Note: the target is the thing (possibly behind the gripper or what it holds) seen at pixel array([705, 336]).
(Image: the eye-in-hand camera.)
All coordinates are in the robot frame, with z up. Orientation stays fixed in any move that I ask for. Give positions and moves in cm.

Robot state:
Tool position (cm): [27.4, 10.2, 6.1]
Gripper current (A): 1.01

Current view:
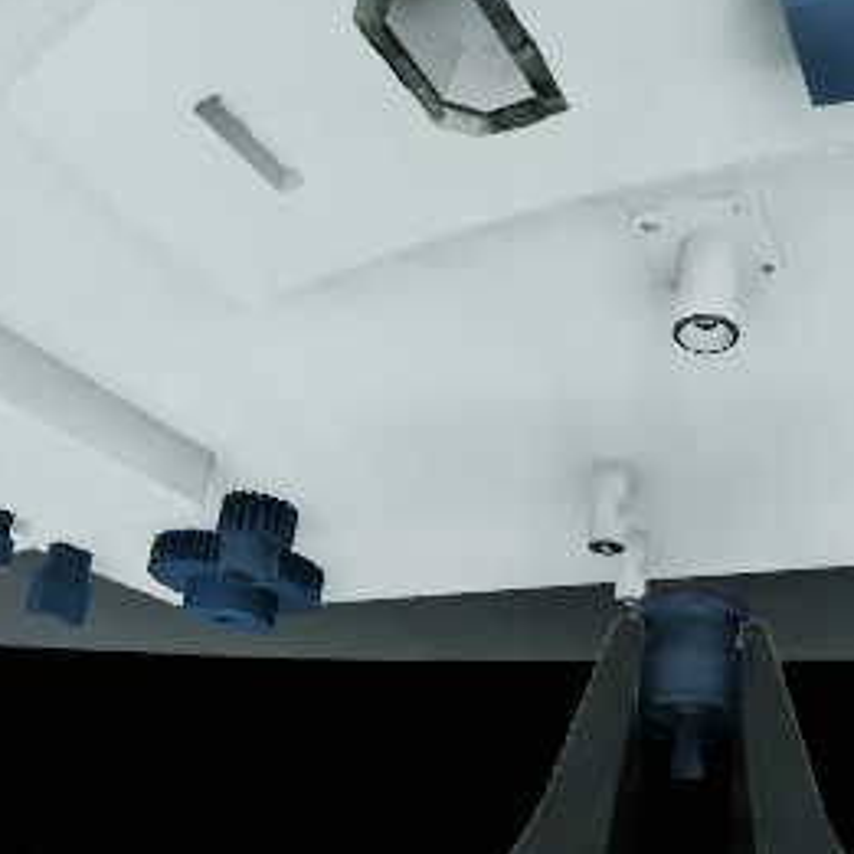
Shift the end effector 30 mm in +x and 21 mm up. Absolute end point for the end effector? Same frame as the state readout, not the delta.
[30.4, 10.2, 8.2]
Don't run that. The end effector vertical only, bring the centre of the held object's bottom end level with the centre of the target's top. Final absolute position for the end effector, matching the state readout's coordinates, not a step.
[27.4, 10.2, 2.8]
